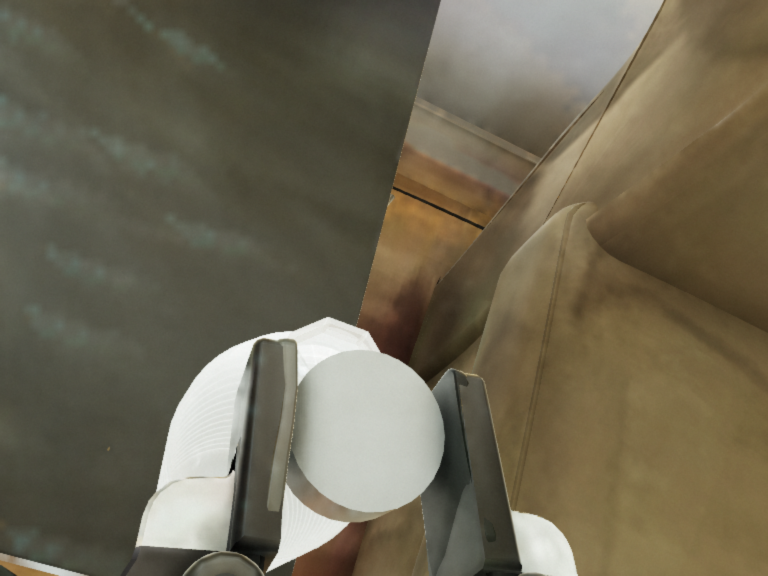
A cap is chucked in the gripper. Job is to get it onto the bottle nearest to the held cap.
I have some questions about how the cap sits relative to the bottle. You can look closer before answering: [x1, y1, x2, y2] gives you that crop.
[160, 176, 560, 576]
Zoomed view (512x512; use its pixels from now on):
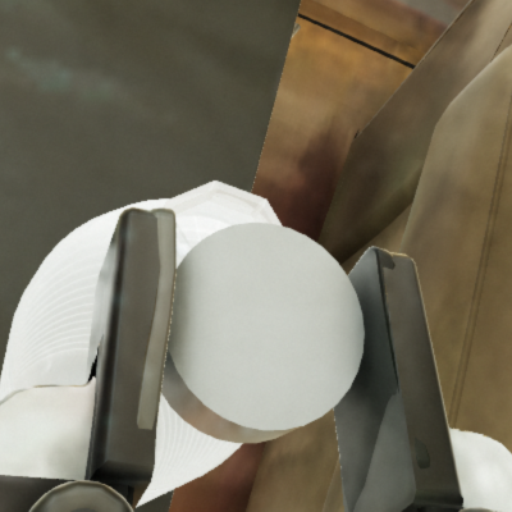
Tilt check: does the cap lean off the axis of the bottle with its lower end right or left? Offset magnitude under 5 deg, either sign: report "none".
none
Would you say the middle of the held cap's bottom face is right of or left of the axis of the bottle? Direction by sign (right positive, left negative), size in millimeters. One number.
+2.9
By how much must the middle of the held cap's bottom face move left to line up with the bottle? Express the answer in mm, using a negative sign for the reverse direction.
+2.9
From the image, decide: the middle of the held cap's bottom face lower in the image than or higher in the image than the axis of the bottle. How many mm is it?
15.8 mm lower
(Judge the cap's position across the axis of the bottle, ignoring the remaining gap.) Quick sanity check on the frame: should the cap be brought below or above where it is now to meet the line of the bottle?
Above
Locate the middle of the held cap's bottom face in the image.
(243, 341)
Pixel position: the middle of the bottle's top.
(224, 248)
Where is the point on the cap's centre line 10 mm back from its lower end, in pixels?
(263, 323)
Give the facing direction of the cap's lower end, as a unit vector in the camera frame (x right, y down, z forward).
[-0.33, 0.45, 0.83]
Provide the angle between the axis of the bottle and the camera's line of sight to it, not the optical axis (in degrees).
26
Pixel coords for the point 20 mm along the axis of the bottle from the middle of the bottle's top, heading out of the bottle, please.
(262, 199)
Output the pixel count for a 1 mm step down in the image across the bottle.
5.7
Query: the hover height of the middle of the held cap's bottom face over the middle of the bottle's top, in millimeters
2.8
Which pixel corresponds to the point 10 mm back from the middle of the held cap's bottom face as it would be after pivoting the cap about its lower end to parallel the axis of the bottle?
(264, 323)
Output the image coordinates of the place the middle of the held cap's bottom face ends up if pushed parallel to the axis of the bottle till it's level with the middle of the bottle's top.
(238, 346)
